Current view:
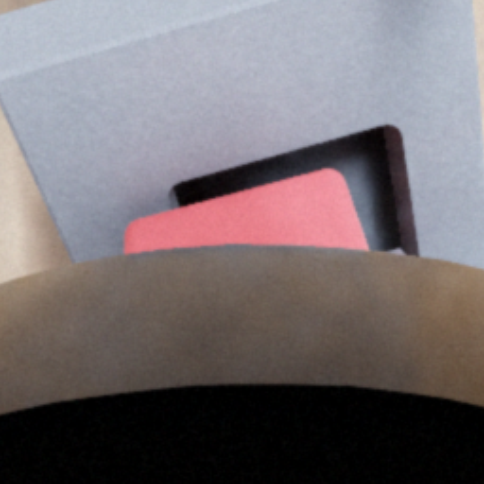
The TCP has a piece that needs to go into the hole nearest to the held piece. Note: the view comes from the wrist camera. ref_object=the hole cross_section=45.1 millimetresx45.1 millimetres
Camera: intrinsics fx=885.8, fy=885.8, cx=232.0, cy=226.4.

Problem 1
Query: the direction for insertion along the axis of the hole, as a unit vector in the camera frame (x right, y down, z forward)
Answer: [-0.14, -0.58, 0.80]
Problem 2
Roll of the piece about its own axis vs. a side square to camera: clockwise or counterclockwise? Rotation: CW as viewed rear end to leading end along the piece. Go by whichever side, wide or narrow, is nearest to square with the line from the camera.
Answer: counterclockwise
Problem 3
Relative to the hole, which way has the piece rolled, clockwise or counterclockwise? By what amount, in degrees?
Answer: 1 degree counterclockwise
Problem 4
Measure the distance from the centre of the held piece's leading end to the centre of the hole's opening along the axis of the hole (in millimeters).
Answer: 3
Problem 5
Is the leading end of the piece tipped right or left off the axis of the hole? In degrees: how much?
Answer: 3 degrees right
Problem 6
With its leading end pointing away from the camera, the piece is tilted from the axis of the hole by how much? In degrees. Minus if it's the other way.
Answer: 1
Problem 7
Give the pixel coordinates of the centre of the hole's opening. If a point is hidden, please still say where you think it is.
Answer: x=303, y=246
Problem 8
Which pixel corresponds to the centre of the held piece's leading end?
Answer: x=255, y=272
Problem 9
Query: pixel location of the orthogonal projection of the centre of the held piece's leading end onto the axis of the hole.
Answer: x=306, y=255
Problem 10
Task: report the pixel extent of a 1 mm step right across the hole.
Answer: 5.0
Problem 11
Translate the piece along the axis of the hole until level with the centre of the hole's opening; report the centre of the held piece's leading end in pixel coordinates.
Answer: x=253, y=264
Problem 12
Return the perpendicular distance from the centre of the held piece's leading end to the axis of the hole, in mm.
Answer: 11
